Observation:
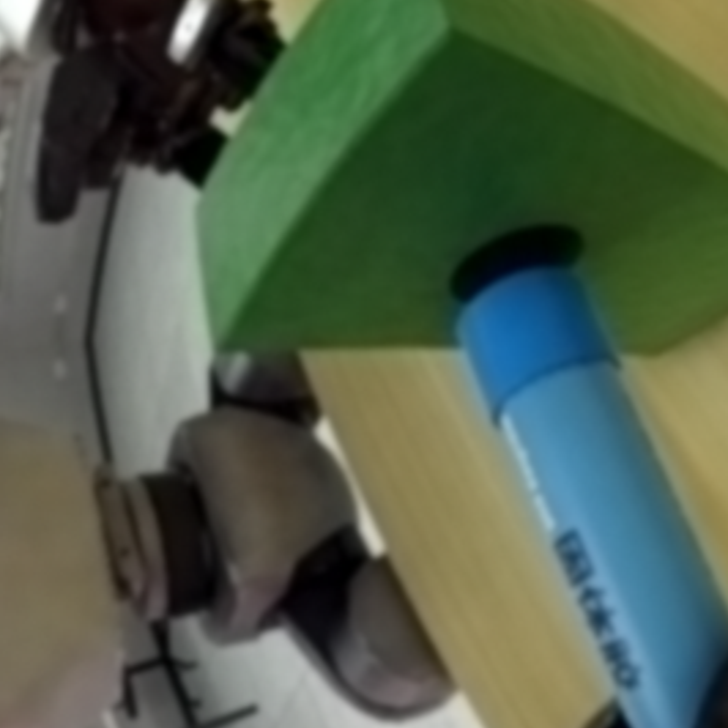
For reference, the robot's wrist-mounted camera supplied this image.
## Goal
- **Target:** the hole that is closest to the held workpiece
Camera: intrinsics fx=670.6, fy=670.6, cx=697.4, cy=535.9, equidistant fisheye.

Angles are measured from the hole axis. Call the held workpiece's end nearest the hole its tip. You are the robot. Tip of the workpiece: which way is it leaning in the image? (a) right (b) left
b
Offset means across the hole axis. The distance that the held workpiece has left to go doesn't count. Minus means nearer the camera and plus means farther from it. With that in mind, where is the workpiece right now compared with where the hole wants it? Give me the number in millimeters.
+3.1 mm
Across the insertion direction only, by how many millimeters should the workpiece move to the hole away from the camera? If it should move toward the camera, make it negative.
-3.1 mm
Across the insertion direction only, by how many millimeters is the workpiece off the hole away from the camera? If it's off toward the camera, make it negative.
+3.1 mm
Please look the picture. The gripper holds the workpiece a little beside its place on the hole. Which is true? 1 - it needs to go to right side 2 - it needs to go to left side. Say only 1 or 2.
1
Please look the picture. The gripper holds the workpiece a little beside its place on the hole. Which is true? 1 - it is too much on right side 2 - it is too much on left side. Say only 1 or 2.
2
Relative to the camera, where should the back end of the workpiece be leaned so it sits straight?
Away from the camera
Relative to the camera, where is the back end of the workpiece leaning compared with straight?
Toward the camera
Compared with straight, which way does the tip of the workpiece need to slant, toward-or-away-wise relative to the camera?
Toward the camera
